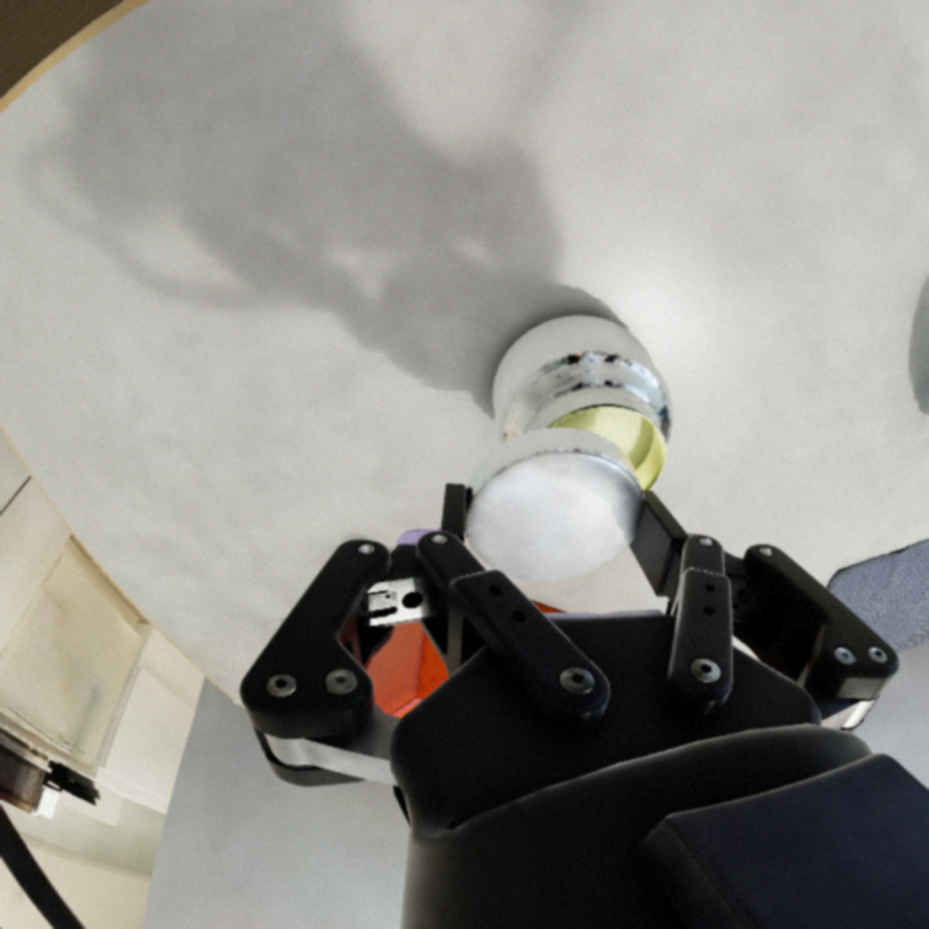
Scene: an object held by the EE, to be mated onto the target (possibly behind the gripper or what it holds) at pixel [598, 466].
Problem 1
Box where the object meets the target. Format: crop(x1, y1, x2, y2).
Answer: crop(320, 320, 740, 740)
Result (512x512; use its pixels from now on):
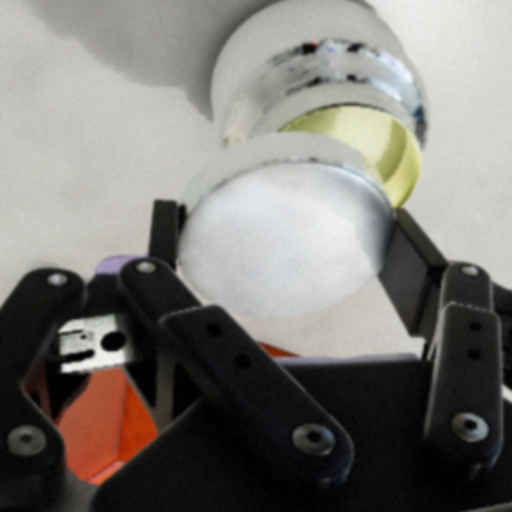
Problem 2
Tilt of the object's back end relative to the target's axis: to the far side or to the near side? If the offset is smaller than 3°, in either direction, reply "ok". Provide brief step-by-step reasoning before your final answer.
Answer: If it were straight, the object would be seen about 44° from end-on
It's seen about 43° from end-on
Its back end leans 44 - 43 = 1° to the near side, so its leading end points to the far side
So: ok
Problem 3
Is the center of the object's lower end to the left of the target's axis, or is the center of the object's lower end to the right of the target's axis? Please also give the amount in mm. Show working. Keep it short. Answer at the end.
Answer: Leading end at [283, 220], target at [339, 179]
Gap along the axis ≈ 18.9 mm
Pushed straight on, it lands at [277, 180]
Its miss has a component of 61.1 px left
Scale that way ≈ 3.06 px/mm
Offset = 61.1 / 3.06 = 20.0 mm
So: 20.0 mm left
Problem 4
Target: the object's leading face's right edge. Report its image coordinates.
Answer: [386, 195]
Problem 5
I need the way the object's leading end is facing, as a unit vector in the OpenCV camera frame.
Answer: [0.02, -0.61, 0.79]
